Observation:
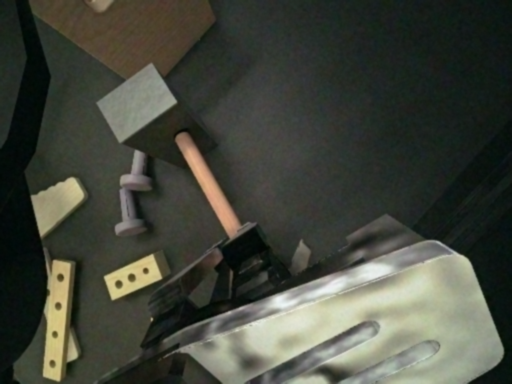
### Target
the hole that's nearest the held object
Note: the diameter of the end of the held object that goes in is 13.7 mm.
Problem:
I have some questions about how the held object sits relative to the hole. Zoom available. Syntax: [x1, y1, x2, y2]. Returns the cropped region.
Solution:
[130, 90, 230, 190]
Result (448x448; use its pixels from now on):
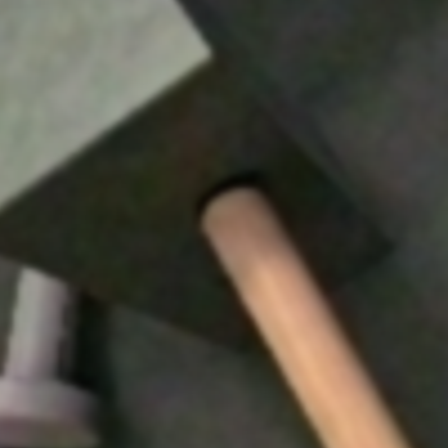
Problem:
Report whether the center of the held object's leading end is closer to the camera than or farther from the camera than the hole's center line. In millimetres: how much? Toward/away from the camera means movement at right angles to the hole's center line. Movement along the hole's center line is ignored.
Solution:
2.1 mm closer
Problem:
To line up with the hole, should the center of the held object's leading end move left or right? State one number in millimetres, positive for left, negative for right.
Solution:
-1.5
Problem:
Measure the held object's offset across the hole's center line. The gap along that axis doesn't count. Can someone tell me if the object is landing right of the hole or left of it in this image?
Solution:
It's landing left of it.
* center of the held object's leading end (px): [232, 207]
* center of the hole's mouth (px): [237, 200]
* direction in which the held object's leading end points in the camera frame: [-0.51, -0.84, 0.18]
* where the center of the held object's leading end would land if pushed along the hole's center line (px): [227, 199]
